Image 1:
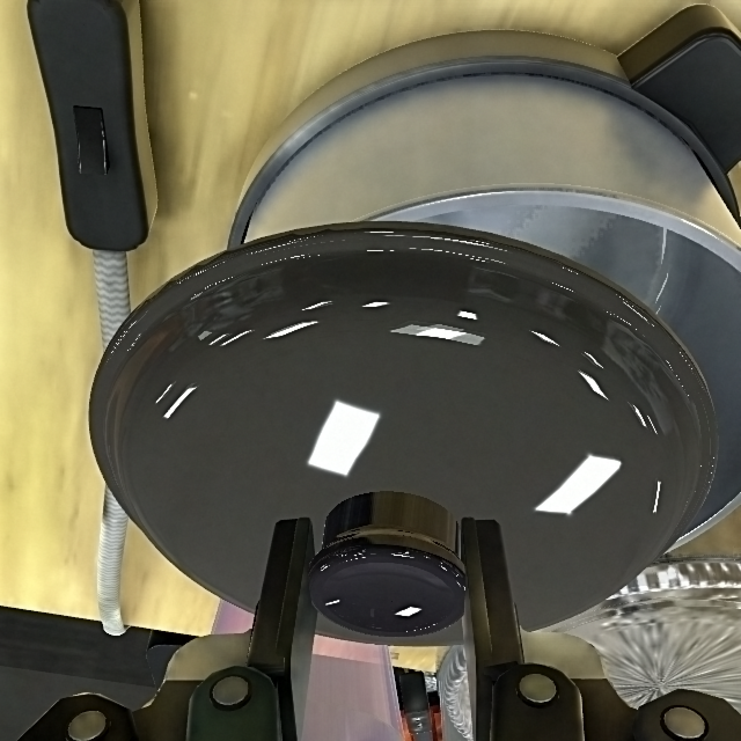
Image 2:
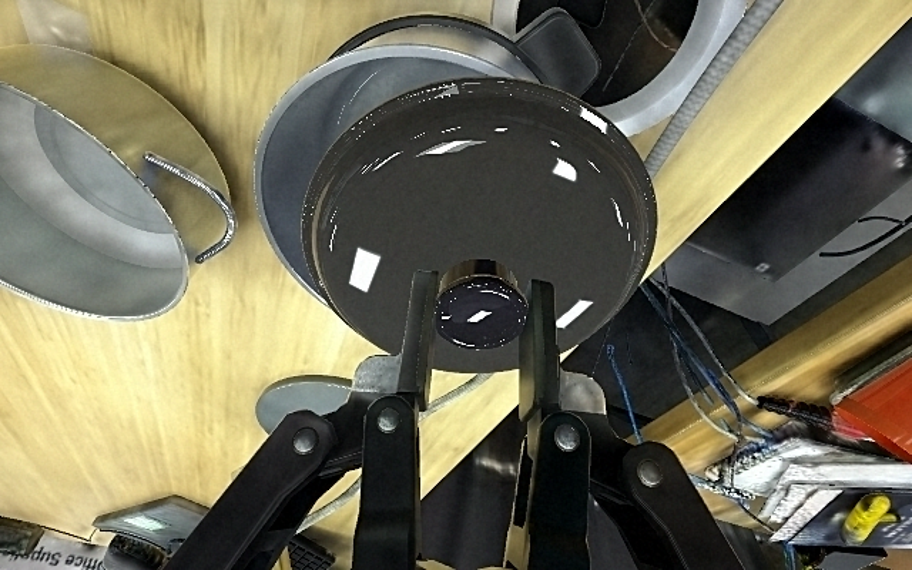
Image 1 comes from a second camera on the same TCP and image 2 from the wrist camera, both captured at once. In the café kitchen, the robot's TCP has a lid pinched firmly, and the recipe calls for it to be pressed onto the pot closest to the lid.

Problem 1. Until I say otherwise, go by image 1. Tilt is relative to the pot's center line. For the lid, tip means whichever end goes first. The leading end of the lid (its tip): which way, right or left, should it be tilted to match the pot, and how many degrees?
Left, 4°
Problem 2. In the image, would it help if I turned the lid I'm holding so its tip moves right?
No
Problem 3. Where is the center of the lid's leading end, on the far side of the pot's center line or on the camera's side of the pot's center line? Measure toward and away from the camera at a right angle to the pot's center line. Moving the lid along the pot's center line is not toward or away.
Camera's side
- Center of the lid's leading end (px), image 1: [396, 472]
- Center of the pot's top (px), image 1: [495, 442]
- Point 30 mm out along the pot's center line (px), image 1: [511, 565]
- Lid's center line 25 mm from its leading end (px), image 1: [389, 581]
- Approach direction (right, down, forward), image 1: [0.01, -0.70, 0.71]
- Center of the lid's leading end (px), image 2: [477, 262]
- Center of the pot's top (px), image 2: [422, 234]
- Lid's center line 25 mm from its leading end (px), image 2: [479, 312]
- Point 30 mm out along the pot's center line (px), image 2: [409, 288]
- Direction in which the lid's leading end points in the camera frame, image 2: [0.01, -0.66, 0.75]
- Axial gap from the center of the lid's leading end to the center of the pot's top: 9.9 mm
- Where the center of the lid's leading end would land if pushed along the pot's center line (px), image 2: [477, 246]
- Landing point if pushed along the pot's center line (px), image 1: [395, 434]
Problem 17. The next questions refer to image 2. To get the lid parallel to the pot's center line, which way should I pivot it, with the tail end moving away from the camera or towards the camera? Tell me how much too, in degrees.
0°
